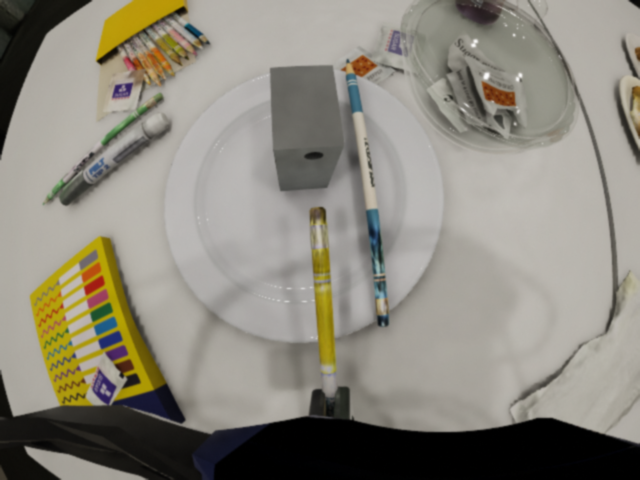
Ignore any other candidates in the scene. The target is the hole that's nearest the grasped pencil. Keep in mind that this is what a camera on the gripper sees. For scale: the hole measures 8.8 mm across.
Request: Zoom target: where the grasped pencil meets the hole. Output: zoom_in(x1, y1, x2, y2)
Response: zoom_in(190, 80, 380, 270)
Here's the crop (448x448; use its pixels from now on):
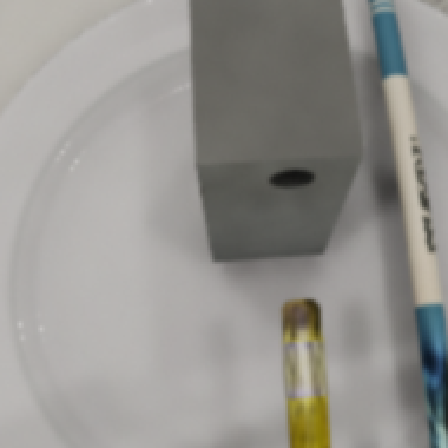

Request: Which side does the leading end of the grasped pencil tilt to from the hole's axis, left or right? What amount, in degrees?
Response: 1.5 degrees right

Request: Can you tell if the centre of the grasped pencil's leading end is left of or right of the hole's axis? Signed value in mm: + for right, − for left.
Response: -0.7

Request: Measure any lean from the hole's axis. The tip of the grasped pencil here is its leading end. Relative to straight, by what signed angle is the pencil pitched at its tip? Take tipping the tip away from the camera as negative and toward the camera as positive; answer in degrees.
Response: +6.4°

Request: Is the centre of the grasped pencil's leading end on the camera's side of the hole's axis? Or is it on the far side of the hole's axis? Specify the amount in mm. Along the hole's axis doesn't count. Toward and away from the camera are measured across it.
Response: 5.4 mm to the camera's side
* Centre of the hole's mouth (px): (292, 179)
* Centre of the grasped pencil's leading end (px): (300, 301)
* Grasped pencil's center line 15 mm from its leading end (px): (306, 386)
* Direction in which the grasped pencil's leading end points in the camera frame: [-0.07, -1.00, -0.02]
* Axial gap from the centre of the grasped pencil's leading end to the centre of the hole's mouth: 25.4 mm
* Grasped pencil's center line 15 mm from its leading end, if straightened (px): (308, 385)
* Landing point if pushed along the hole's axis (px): (287, 168)
